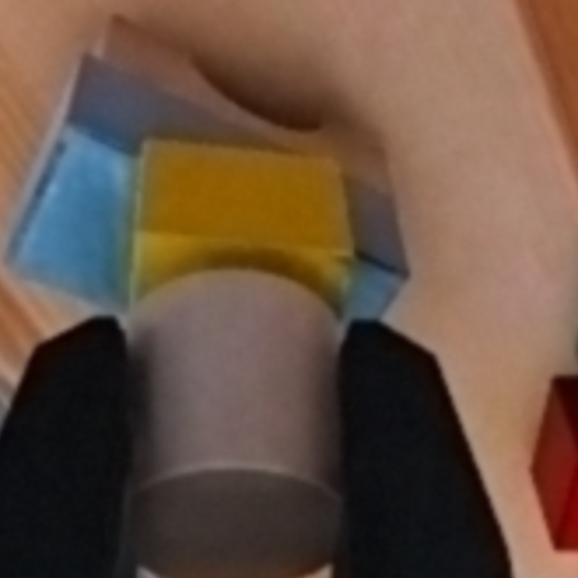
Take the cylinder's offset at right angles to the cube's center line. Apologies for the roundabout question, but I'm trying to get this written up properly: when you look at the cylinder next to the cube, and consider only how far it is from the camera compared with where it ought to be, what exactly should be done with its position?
Move it farther from the camera
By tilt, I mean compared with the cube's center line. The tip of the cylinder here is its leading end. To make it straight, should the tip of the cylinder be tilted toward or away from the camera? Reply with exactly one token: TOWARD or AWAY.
AWAY
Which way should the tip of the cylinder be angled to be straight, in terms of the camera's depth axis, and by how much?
Away from the camera, 14°
